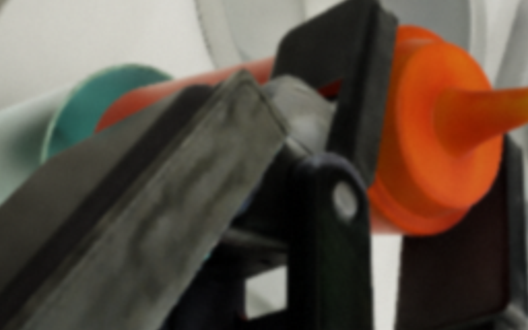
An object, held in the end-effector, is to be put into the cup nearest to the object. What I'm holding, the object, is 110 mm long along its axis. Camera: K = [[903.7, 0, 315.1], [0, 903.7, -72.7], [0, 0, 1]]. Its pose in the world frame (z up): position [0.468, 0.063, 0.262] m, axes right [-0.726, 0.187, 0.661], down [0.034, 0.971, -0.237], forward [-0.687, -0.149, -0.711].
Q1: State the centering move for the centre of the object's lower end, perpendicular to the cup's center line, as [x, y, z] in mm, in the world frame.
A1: [2.1, 0.2, 0.0]

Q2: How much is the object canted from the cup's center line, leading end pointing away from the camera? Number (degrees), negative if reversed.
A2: -1

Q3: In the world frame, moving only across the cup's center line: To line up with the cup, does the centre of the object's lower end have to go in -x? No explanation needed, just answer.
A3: No

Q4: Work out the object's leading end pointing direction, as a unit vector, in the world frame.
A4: [0.02, 0.01, -1.00]

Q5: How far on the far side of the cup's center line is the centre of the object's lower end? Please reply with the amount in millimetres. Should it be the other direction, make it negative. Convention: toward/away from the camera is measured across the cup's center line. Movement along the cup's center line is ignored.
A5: 2.0

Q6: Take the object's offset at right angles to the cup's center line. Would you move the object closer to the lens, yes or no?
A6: Yes

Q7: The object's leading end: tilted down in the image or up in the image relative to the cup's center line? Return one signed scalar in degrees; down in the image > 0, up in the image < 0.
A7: 1

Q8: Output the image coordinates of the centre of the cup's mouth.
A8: (135, 163)

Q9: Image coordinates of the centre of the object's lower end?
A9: (151, 160)

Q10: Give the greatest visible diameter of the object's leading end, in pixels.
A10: 149 px

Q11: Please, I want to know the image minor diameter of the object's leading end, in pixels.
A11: 124 px

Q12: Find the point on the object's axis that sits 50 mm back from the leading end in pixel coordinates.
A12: (290, 142)

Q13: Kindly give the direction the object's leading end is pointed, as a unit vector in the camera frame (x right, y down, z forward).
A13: [-0.67, 0.25, 0.70]

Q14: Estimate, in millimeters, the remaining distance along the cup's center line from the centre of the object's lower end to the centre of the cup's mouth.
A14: 4.1 mm

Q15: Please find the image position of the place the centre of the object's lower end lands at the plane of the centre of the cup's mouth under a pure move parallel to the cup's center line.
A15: (142, 161)

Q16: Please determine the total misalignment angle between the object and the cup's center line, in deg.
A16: 1°
